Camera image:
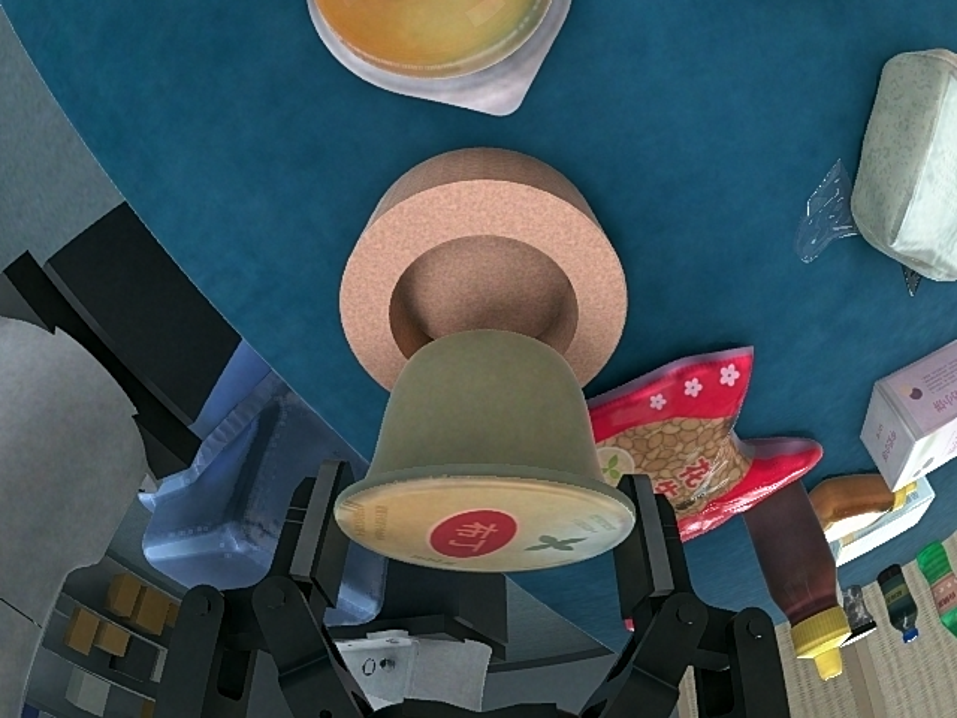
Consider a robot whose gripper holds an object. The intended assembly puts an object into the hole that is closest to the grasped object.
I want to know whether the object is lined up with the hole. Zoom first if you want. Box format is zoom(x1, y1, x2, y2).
zoom(230, 160, 720, 650)
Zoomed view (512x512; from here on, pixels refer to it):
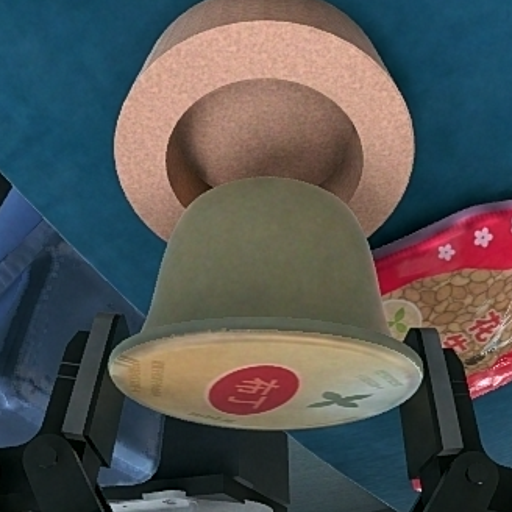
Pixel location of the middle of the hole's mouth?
[264, 169]
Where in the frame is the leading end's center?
[268, 234]
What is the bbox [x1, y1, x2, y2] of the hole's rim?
[166, 78, 362, 241]
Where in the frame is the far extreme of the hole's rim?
[265, 241]
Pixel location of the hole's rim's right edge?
[362, 168]
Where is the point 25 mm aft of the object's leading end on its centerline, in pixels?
[267, 308]
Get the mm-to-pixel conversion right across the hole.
3.1
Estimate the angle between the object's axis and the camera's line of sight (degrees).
53.2
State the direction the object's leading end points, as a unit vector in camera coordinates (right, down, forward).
[0.03, -0.77, 0.64]
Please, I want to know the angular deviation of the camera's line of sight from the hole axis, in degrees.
35.2
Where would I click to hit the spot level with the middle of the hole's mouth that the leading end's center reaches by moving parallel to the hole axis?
[268, 195]
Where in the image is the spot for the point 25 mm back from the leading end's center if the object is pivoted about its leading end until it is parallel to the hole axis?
[270, 299]
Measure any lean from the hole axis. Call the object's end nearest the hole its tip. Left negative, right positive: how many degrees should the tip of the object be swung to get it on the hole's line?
-1.8°
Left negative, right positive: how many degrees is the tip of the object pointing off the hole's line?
1.8°
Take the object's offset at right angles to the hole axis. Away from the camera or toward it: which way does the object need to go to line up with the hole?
toward
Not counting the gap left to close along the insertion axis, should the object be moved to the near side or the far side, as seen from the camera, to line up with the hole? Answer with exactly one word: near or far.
near
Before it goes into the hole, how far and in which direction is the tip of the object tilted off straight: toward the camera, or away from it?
10.1° toward the camera
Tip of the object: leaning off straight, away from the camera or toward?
Toward
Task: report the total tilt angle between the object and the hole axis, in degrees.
10.3
